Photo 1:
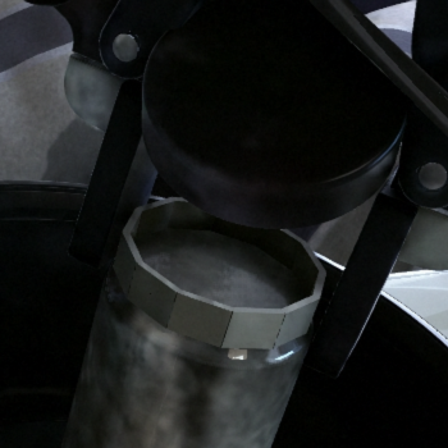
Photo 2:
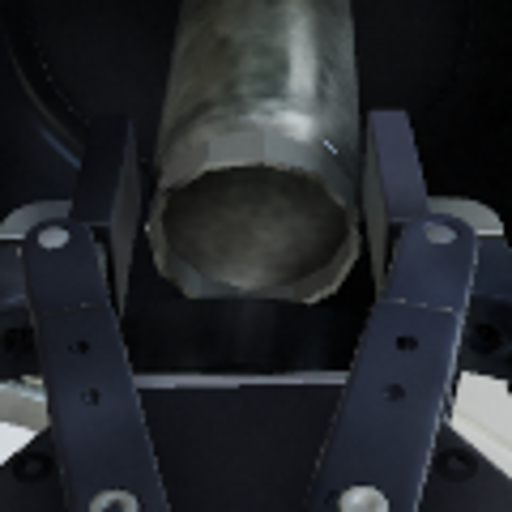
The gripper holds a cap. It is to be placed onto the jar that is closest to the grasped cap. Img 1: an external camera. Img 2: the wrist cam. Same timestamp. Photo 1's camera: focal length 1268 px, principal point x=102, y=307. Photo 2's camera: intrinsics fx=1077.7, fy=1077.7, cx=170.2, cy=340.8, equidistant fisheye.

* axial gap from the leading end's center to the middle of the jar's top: 25.7 mm
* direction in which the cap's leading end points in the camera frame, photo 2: [0.07, -0.96, 0.28]
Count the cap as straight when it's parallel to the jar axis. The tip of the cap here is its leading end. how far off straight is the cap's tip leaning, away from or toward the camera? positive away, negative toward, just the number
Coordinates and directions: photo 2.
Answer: -26°
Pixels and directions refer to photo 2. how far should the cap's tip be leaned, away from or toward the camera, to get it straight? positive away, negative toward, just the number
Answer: +26°
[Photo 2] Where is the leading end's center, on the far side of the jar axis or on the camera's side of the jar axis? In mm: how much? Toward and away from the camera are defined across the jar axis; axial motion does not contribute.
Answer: 1.6 mm to the camera's side
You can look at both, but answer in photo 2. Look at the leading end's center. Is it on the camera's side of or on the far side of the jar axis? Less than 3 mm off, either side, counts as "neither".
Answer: neither
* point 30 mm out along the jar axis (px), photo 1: x=272, y=106
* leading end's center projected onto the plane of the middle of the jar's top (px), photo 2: x=255, y=235
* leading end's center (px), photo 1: x=269, y=126
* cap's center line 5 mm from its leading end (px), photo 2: x=247, y=369
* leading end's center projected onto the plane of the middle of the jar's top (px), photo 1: x=230, y=249
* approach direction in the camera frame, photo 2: [0.09, -0.73, 0.68]
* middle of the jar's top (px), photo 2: x=253, y=242
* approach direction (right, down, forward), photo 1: [-0.21, 0.81, 0.55]
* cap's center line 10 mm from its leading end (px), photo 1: x=276, y=87
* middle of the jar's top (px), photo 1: x=225, y=251
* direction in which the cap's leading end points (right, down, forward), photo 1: [0.00, 0.53, 0.85]
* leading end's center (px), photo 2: x=249, y=340
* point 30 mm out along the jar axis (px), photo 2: x=246, y=366
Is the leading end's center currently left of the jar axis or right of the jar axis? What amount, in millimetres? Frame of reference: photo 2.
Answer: 0.3 mm right
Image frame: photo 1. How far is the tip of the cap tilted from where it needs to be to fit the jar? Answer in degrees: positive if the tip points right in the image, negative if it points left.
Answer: +6°
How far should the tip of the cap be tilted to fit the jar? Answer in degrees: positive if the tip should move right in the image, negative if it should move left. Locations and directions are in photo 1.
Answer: -6°
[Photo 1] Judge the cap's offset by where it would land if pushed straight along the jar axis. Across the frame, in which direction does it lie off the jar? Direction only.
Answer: right
